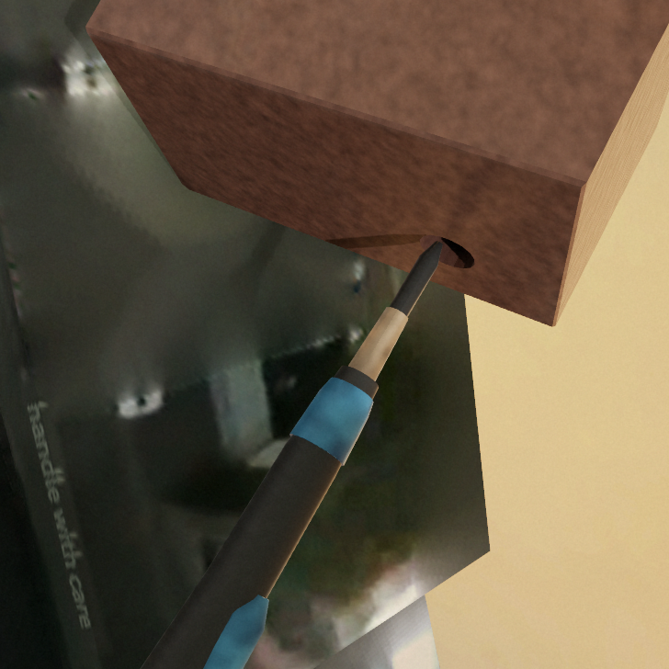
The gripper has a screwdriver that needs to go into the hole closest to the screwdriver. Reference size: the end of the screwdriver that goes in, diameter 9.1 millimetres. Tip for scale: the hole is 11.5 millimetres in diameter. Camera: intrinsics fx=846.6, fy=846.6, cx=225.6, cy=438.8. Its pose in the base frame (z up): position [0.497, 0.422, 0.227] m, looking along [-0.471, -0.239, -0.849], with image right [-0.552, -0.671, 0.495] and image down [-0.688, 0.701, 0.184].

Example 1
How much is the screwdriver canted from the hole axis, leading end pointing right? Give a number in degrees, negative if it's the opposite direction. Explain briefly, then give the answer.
Leading end at (439, 243)
50 mm back along its center line: (305, 468)
If it were straight, that would be at (316, 474)
The difference has a component of 12.9 px left
At about 5.44 px/mm, that's 12.9 / 5.44 = 2.4 mm
Its rear end leans asin(2.4 / 50) = 3° that way, so its leading end points right
=> 3
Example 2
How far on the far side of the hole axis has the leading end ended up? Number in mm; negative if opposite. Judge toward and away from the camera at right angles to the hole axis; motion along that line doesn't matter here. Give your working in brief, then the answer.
Leading end at (439, 243), hole at (446, 252)
Gap along the axis ≈ 1.7 mm
Pushed straight in, it lands at (443, 235)
Its miss has a component of 13.2 px to the near side
Scale that way ≈ 2.11 px/mm
Offset = 13.2 / 2.11 = 6.3 mm
=> -6.3
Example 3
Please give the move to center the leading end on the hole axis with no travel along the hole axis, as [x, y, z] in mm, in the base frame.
[-5.3, -1.7, -3.6]
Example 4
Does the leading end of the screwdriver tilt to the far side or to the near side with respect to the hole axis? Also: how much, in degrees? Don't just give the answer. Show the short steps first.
If it were straight, the screwdriver would be seen about 67° from end-on
It's seen about 67° from end-on
Its rear end leans 67 - 67 = 0°
=> 0°
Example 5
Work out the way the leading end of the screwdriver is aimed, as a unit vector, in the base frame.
[0.26, -0.97, 0.02]
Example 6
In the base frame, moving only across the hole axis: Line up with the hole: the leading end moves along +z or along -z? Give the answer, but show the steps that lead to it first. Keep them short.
Move right ≈ 2.1 mm, along [-0.75, -0.24, 0.62]
Move to the far side ≈ 6.2 mm, along [-0.59, -0.19, -0.78]
z: 2.1 × 0.62 + 6.2 × -0.78 = -3.5 mm
=> -z
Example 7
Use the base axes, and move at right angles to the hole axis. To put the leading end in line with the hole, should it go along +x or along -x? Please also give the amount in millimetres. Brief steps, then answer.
Move right ≈ 2.1 mm, along [-0.75, -0.24, 0.62]
Move to the far side ≈ 6.2 mm, along [-0.59, -0.19, -0.78]
x: 2.1 × -0.75 + 6.2 × -0.59 = -5.2 mm
=> -x, 5.2 mm
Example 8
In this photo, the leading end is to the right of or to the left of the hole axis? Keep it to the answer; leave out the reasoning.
left
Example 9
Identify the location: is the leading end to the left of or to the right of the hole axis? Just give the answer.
left
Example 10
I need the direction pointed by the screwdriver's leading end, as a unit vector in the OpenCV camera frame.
[0.52, -0.85, 0.09]
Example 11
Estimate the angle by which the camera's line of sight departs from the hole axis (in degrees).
68°
